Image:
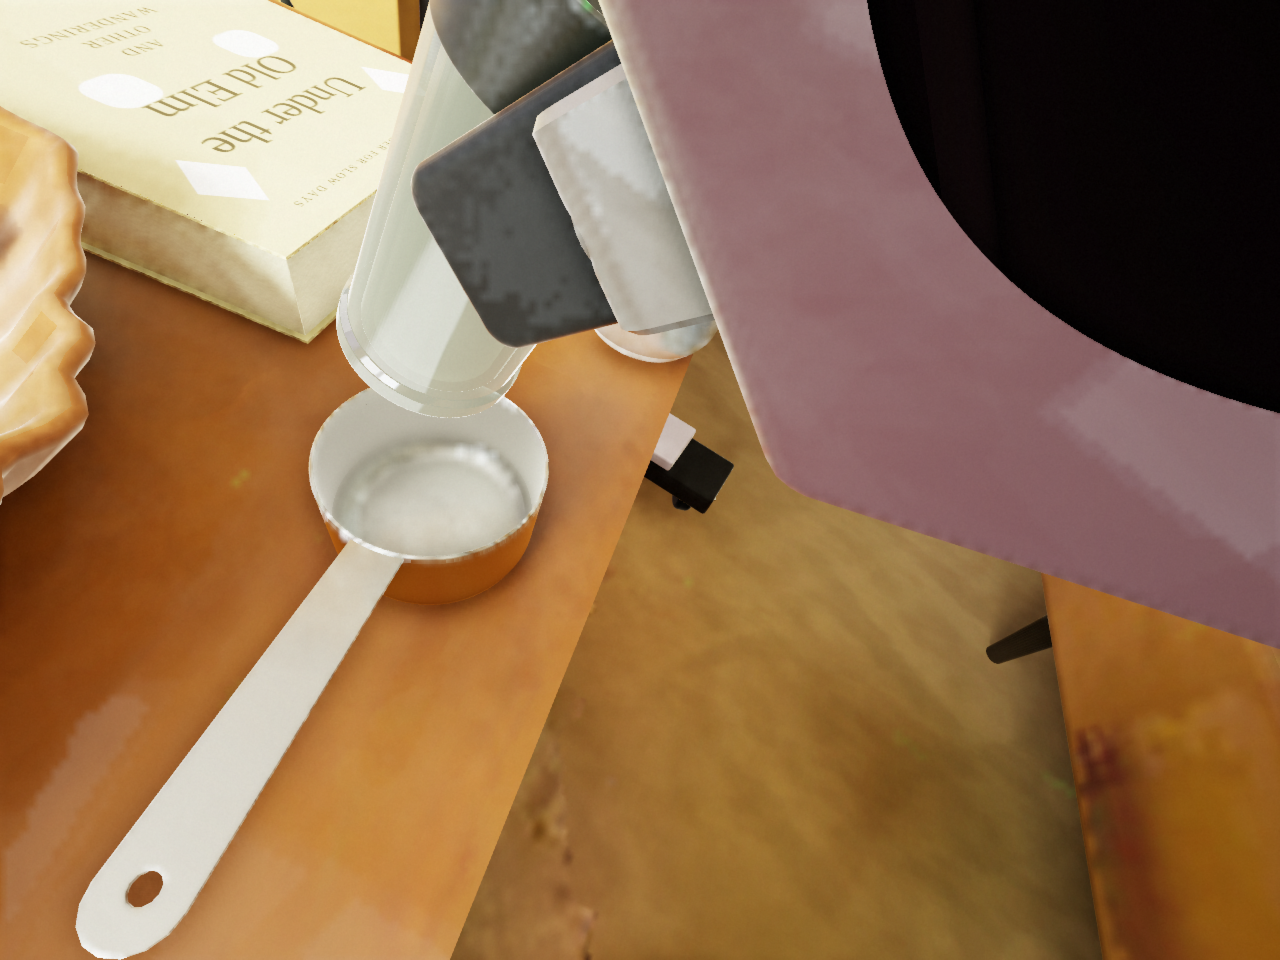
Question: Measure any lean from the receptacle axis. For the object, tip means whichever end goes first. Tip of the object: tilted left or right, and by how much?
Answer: Left by 16°
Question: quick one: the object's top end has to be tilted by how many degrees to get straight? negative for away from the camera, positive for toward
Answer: -12°
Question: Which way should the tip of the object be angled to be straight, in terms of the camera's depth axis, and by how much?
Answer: Toward the camera, 12°
